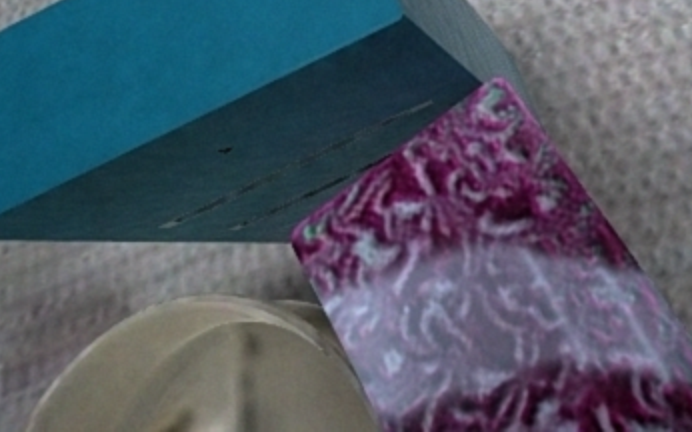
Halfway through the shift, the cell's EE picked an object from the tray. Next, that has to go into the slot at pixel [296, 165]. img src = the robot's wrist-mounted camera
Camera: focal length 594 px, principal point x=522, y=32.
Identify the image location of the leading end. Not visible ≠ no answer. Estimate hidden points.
x=393, y=152

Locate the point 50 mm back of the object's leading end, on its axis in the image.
x=526, y=375

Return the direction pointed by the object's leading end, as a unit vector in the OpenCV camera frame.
[-0.56, -0.74, 0.37]

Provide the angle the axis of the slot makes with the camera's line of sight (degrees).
71.5°

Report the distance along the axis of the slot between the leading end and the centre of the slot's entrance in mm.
5.7 mm

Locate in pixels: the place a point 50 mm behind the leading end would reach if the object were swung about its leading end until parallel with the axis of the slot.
x=472, y=407

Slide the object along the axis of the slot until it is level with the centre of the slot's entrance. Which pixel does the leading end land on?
x=386, y=128

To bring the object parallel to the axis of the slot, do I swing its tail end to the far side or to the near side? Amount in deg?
far side, 3.6°

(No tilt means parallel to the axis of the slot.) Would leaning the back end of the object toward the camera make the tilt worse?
Yes

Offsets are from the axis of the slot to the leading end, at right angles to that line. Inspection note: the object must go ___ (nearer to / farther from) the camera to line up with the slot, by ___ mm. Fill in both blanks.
Farther from, 6.0 mm

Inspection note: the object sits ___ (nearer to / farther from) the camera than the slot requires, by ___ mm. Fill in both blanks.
Nearer to, 6.0 mm

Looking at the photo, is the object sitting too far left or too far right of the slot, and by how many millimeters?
Too far right, 19.7 mm

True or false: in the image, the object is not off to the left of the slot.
True

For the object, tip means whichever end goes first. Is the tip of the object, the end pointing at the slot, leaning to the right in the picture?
No
